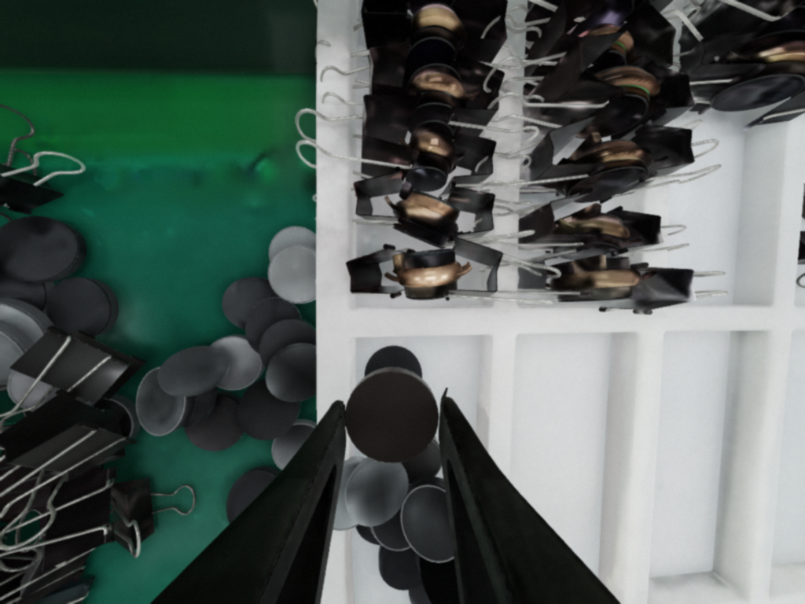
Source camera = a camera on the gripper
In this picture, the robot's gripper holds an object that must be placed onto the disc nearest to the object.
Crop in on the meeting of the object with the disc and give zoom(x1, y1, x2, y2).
zoom(300, 270, 530, 500)
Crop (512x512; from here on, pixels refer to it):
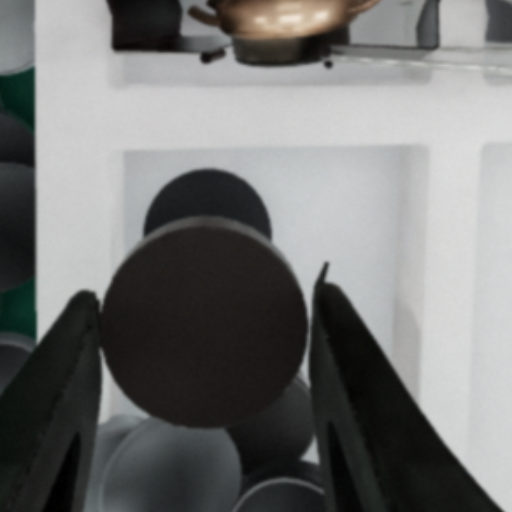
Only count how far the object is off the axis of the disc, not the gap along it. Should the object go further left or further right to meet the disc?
right
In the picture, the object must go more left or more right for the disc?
More right
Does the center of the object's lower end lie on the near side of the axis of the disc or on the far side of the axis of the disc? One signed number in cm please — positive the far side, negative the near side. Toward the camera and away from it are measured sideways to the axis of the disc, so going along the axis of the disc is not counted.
-1.3
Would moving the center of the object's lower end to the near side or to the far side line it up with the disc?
Far side
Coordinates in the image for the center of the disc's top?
[208, 237]
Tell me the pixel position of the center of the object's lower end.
[205, 310]
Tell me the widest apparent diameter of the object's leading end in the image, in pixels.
193 px
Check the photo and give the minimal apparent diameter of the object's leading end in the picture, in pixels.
186 px
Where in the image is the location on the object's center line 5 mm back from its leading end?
[204, 324]
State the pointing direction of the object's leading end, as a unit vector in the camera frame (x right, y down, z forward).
[-0.01, -0.05, 1.00]
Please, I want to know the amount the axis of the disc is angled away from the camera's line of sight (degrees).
19°
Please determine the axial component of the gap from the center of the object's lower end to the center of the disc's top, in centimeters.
7.7 cm
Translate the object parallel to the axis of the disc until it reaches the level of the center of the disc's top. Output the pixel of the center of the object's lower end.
[191, 196]
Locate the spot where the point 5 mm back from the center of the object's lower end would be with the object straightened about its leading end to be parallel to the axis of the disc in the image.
[207, 324]
